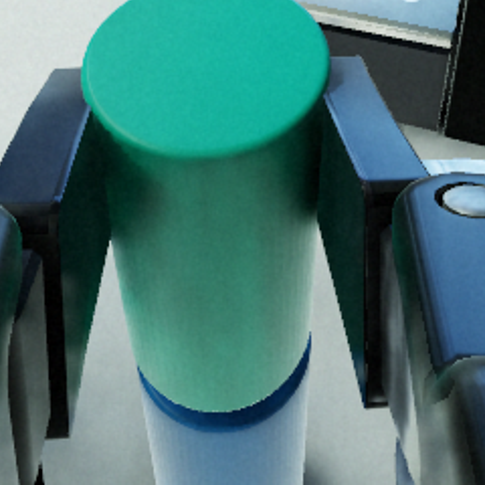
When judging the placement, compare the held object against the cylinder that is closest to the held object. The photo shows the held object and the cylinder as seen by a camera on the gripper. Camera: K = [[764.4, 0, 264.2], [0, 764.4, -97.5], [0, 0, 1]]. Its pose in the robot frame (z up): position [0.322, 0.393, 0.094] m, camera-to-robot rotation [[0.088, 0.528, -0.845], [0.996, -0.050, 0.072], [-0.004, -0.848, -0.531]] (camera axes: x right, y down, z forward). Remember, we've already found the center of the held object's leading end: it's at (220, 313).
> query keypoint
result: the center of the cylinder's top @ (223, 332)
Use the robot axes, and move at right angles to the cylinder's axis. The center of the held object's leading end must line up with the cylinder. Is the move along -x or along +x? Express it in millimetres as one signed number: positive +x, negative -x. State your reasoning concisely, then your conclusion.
Move right ≈ 0.3 mm, along [-0.02, 1.00, 0.00]
Move to the far side ≈ 0.8 mm, along [-1.00, -0.02, 0.00]
x: 0.3 × -0.02 + 0.8 × -1.0 = -0.8 mm
Answer: -0.8
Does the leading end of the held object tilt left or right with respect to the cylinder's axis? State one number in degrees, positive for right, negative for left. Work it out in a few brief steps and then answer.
Leading end at (220, 313)
50 mm back along its center line: (209, 104)
If it were straight, that would be at (206, 91)
The difference has a component of 1.8 px right
At about 7.99 px/mm, that's 1.8 / 7.99 = 0.2 mm
Its tail end leans asin(0.2 / 50) = 0° that way
Answer: 0
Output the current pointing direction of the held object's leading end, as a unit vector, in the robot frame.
[-0.04, -0.01, -1.00]
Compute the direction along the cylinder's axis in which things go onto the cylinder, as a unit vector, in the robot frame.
[0.00, 0.00, -1.00]
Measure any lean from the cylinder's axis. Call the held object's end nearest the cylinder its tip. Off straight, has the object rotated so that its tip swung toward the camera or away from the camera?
Away from the camera
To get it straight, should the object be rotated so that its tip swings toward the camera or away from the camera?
Toward the camera
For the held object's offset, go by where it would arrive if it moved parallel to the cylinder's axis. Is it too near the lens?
Yes
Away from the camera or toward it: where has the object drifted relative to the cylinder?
Toward it
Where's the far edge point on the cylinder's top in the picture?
(218, 251)
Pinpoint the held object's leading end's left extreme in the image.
(128, 323)
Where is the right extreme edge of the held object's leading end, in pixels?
(310, 303)
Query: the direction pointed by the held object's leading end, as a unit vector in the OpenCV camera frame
[-0.01, 0.82, 0.57]
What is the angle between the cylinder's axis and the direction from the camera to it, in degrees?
29
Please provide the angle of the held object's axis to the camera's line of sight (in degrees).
27
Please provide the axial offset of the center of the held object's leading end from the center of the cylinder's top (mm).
6.9
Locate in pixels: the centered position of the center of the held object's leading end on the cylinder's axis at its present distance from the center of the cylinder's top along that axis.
(221, 308)
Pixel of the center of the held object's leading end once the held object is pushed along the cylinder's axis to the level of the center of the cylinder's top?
(221, 336)
